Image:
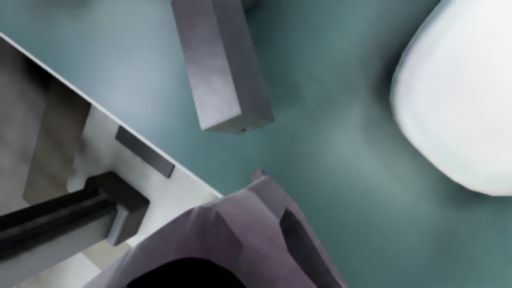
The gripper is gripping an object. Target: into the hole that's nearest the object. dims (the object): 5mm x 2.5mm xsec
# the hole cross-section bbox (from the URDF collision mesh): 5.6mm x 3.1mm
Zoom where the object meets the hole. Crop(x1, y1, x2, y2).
crop(180, 100, 280, 200)
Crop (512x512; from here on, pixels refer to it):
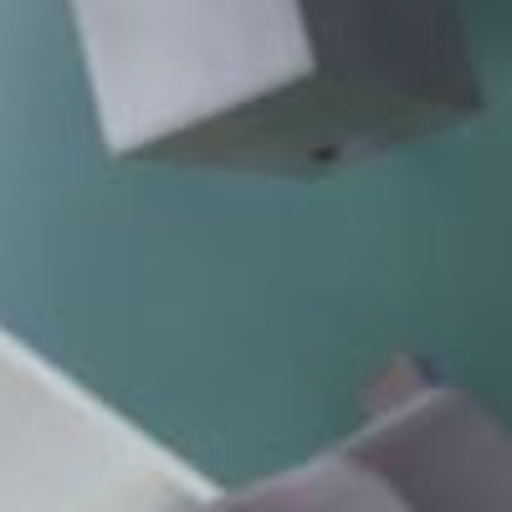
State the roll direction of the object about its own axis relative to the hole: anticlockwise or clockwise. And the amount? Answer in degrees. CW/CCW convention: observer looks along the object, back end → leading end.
Can't tell exactly from this view: somewhere between 17° clockwise and 14° anticlockwise. A closer look or another angle would help.
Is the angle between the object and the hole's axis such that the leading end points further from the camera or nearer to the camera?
Further
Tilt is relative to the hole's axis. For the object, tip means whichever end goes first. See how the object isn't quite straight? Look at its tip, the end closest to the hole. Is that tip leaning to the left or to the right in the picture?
Left
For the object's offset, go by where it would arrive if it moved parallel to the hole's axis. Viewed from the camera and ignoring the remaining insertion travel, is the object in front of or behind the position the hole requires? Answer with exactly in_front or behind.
behind
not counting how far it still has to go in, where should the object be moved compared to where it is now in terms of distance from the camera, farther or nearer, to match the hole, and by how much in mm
nearer, 2.9 mm
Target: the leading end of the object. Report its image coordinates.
(385, 368)
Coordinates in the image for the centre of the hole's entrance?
(354, 144)
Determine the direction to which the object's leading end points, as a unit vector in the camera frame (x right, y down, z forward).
[-0.53, -0.80, 0.27]
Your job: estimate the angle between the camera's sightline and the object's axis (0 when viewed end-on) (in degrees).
78°
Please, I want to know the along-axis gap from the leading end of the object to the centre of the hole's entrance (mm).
13.8 mm
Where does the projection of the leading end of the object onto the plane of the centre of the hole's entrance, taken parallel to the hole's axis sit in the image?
(330, 161)
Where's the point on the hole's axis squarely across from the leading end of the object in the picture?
(411, 357)
